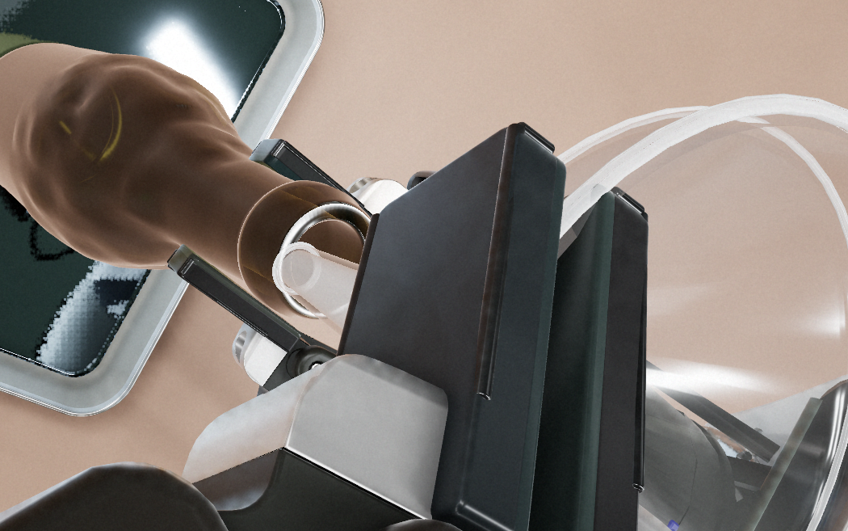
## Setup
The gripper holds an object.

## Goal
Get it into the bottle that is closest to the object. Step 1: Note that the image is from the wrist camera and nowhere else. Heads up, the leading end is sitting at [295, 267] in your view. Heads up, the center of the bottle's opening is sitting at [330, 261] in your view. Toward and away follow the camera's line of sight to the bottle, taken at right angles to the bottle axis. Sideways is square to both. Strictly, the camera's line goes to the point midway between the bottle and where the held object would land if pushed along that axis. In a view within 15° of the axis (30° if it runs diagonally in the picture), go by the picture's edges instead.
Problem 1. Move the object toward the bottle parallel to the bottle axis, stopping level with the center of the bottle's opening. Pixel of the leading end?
[291, 265]

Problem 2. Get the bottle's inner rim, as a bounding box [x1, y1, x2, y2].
[291, 219, 367, 303]

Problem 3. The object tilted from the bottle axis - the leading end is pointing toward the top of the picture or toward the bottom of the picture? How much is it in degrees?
0°

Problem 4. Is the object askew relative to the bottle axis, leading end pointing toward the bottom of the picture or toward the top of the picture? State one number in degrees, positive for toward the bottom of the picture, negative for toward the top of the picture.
0

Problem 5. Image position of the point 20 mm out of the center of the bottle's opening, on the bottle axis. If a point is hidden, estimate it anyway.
[376, 284]

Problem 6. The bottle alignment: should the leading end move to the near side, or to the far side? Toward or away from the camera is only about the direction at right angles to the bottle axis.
far side

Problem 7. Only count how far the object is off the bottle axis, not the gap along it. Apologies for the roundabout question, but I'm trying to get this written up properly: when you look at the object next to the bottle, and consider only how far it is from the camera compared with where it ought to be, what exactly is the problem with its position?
It's too close to the camera

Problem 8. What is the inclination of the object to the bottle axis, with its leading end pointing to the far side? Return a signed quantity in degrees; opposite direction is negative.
-1

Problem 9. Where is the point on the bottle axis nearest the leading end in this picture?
[335, 263]

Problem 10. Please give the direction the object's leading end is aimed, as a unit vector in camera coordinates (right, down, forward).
[-0.50, -0.23, 0.83]

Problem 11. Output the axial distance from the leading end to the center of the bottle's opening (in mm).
2.1
